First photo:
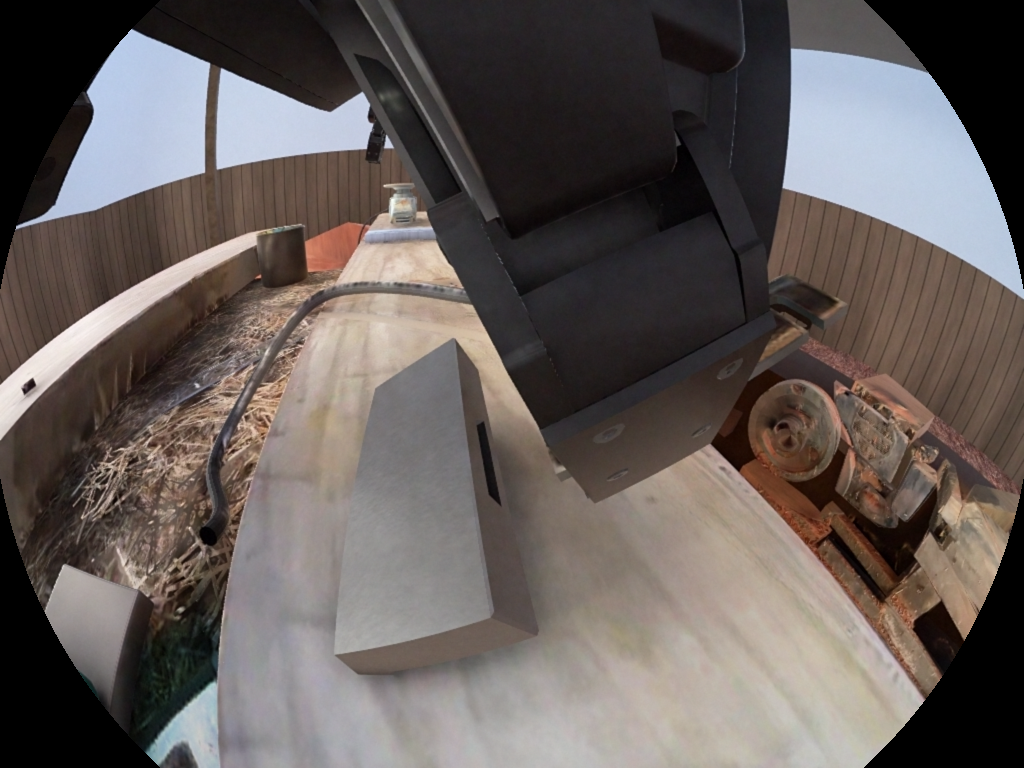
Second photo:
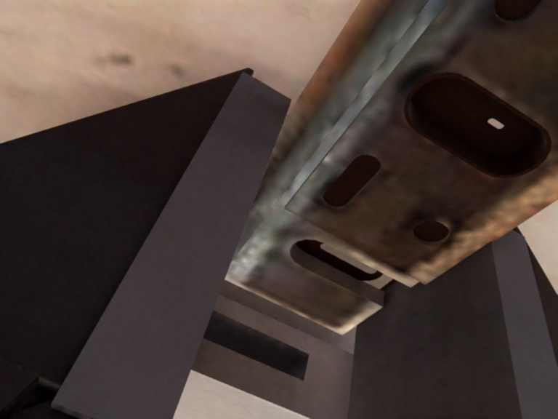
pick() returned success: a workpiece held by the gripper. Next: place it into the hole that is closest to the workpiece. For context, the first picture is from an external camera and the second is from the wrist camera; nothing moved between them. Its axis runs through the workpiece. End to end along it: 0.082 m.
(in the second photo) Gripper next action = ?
Tilt the workpiece's back end 2° down in the image, pivoting on its leading end. Shift the workpiece 1 mm left and 2 mm down in the image. Then push it straight in.
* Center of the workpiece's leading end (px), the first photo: (543, 435)
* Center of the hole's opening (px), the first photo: (486, 453)
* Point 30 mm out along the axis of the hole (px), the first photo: (604, 386)
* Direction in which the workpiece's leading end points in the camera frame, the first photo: [-0.88, 0.45, 0.12]
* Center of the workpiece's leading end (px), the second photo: (273, 294)
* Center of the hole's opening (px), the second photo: (235, 335)
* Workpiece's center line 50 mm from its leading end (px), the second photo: (544, 25)
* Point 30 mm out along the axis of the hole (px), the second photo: (316, 255)
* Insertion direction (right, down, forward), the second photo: [-0.42, 0.54, 0.73]
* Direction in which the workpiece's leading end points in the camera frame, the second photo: [-0.45, 0.56, 0.70]
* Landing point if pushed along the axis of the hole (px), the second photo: (243, 323)
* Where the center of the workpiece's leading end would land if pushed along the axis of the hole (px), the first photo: (492, 462)
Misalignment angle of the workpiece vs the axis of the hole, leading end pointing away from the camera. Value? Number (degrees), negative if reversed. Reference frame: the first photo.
-1
